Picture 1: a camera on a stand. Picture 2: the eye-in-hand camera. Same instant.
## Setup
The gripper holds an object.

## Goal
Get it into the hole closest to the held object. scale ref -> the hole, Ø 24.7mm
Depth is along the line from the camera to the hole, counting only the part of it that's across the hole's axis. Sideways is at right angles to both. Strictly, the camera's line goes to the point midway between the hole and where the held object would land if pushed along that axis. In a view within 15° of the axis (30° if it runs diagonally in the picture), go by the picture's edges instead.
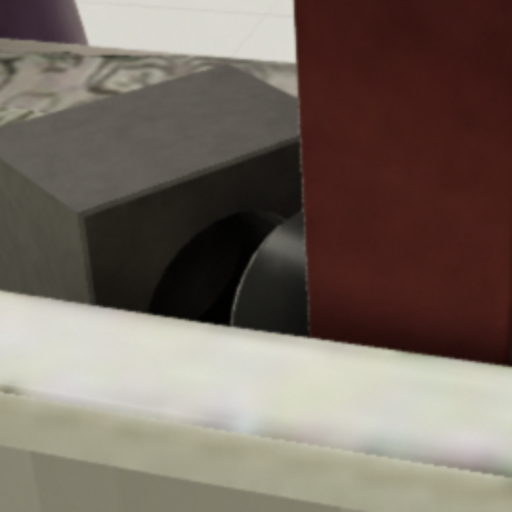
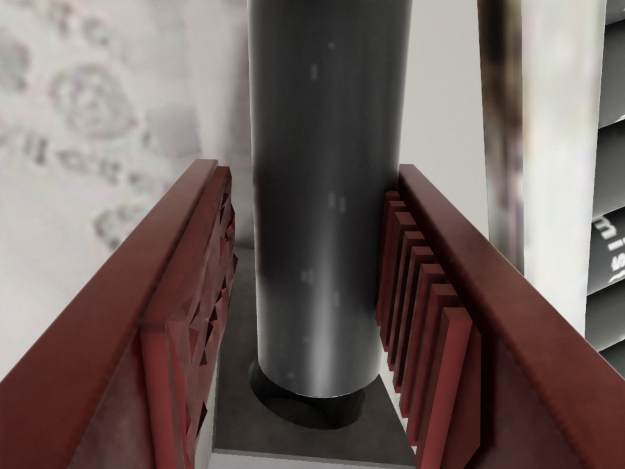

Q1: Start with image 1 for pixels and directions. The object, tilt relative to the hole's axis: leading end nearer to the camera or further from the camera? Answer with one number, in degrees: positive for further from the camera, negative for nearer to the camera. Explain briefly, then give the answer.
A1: Leading end at [284, 296]
10 mm back along its center line: [355, 324]
If it were straight, that would be at [340, 333]
The difference has a component of 9.1 px further from the camera
At about 5.33 px/mm, that's 9.1 / 5.33 = 1.7 mm
Its back end leans asin(1.7 / 10) = 10° that way, so its leading end points nearer to the camera
=> -10
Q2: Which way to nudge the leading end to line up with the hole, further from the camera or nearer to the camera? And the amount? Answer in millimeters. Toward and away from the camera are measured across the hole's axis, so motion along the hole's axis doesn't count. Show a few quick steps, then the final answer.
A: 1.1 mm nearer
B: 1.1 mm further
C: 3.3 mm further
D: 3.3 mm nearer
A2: Image 1: leading end at [284, 296], hole at [232, 302]
Image 2: leading end at [320, 361], hole at [307, 384]
Let g be the gap along the axis, d the offset away from image 1's camera, and s the offset downward in image 1
s ≈ -4.2 mm
In image 1 it looks 4.5 mm out along the axis: 0.73 g + 0.68 d + 0.01 s = 4.5
In image 2 it looks 0.9 mm across the axis (right is positive): -0.88 d + 0.48 s = 0.9
Solving: g = 9.3 mm, d = -3.3 mm
=> C
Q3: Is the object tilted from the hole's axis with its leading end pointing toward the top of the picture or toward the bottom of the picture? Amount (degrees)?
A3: Down, 10°
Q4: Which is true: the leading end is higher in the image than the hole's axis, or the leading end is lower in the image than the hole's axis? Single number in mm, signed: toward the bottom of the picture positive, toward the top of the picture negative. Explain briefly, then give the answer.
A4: Leading end at [284, 296], hole at [232, 302]
Gap along the axis ≈ 9.4 mm
Pushed straight in, it lands at [236, 264]
Its miss has a component of 33.7 px toward the top of the picture
Scale that way ≈ 8.1 px/mm
Offset = 33.7 / 8.1 = 4.2 mm
=> -4.2
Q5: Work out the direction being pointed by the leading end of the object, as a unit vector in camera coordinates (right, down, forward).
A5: [-0.87, -0.32, 0.37]
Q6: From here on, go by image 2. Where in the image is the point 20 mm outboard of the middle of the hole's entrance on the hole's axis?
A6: [335, 299]
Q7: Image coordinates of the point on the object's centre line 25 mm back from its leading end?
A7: [324, 237]
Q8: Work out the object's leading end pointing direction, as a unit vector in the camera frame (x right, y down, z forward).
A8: [-0.02, 0.93, 0.36]
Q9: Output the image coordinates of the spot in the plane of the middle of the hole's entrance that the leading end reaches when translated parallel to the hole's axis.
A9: [307, 401]
